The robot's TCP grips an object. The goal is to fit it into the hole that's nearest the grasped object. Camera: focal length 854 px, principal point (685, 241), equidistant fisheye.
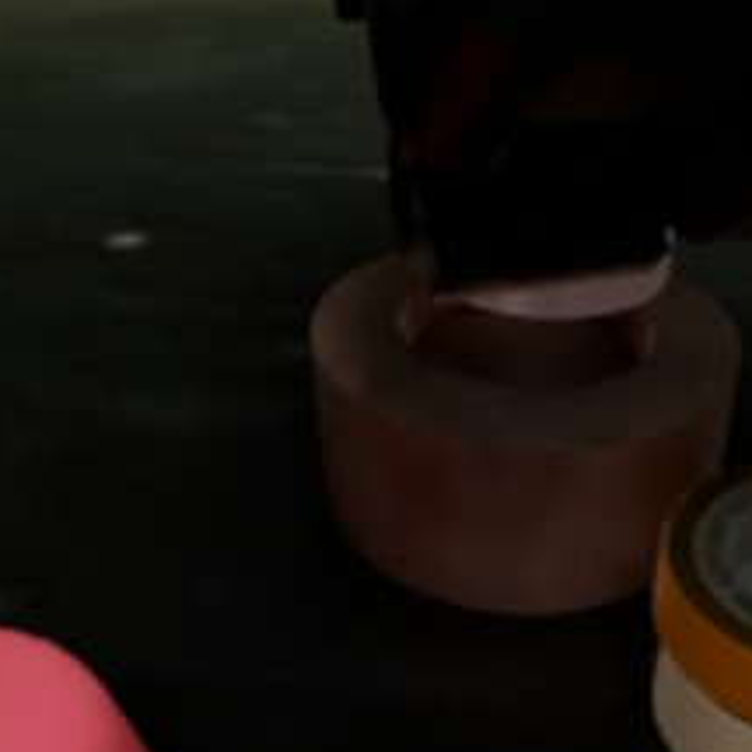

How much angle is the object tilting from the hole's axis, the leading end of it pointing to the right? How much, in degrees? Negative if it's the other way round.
0

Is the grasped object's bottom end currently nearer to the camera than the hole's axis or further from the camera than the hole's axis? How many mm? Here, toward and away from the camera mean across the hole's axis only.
3 mm further

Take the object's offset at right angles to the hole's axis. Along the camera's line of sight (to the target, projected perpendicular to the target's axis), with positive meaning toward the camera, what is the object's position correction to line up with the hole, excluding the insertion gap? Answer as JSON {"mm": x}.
{"mm": 3}
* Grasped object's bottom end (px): (544, 261)
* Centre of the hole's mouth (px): (527, 318)
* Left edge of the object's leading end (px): (420, 253)
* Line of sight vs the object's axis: 67 deg
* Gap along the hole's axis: 10 mm
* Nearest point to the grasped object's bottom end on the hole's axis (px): (530, 267)
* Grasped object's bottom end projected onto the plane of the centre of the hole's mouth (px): (540, 312)
